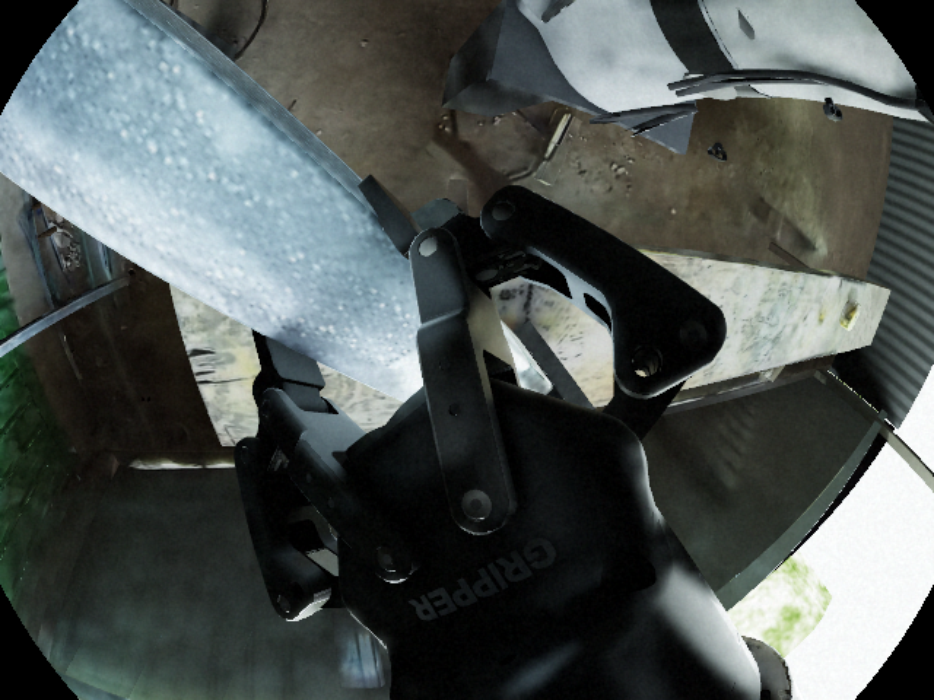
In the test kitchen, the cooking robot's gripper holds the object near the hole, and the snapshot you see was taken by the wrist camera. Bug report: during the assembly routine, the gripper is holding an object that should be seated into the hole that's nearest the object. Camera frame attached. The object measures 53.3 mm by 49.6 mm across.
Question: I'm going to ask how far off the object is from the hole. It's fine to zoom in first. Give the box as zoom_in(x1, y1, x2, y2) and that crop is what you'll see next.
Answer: zoom_in(220, 120, 660, 560)
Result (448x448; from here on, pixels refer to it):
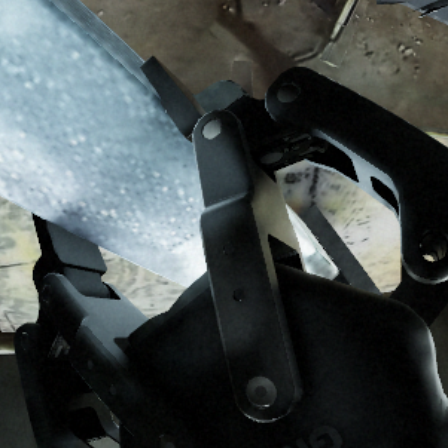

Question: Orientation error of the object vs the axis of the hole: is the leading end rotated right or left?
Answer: Right

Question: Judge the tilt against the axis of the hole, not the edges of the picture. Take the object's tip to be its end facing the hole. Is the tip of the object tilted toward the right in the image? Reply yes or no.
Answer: yes

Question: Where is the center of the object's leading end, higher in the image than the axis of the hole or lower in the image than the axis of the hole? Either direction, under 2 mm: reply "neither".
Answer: neither

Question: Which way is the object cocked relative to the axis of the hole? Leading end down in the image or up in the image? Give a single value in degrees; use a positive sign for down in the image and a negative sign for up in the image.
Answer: 1
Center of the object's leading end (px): [286, 269]
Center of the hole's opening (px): [300, 282]
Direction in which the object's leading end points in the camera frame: [0.50, 0.39, 0.77]

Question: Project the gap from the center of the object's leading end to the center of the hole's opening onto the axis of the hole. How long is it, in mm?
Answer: Unclear at this size: roughly 12 to 39 mm. A closer look would help.
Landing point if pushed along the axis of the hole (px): [299, 281]
